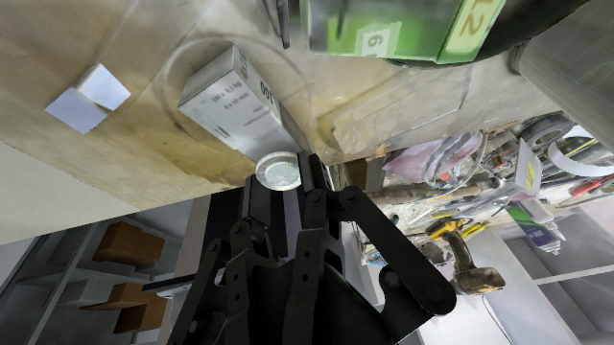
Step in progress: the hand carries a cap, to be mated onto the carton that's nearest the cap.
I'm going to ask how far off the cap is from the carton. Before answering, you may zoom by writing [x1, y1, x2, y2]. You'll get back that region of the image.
[220, 90, 370, 240]
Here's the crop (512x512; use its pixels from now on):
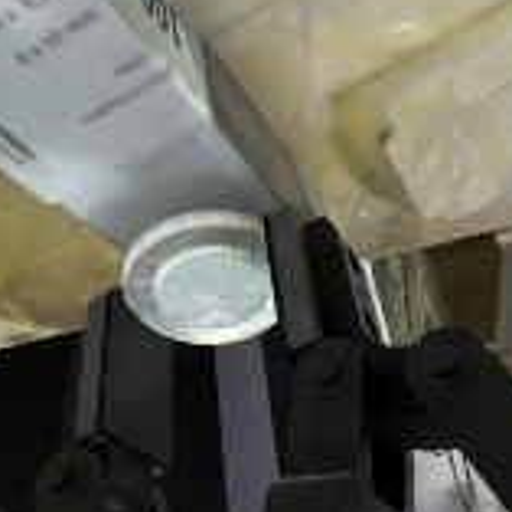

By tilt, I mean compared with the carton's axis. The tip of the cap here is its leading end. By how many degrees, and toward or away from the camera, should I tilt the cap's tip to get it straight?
5 degrees, toward the camera.

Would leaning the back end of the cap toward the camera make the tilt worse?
Yes

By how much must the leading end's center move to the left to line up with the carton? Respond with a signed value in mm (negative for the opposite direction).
-1

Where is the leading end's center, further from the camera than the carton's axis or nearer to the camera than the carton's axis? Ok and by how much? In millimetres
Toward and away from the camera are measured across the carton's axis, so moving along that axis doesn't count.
Further, 4 mm

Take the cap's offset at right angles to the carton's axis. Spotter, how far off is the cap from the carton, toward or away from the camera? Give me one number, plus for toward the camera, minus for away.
-4 mm

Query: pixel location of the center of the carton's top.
x=212, y=238

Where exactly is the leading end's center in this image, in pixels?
x=212, y=274

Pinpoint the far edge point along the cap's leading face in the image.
x=217, y=329

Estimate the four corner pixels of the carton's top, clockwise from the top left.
x=48, y=198, x=206, y=107, x=345, y=271, x=217, y=329

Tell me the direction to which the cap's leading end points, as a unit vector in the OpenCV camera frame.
[-0.12, -0.73, 0.67]

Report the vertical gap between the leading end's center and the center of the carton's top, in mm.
7 mm

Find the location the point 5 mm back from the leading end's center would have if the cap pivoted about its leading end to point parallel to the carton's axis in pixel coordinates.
x=214, y=291

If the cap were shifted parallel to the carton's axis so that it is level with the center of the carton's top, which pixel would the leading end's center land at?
x=210, y=250
